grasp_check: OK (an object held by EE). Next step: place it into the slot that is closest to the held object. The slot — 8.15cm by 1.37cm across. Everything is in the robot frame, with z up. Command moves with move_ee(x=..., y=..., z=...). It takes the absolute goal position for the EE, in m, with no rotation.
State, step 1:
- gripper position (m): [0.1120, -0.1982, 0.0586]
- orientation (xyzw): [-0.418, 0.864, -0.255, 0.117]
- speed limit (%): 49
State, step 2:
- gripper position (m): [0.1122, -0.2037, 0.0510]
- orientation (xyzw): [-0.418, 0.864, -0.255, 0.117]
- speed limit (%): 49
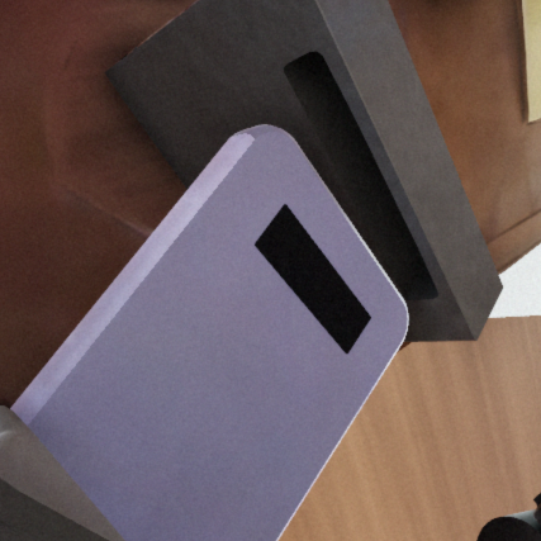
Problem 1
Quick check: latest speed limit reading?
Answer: 49%
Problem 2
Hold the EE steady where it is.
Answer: move_ee(x=0.1122, y=-0.2037, z=0.0510)
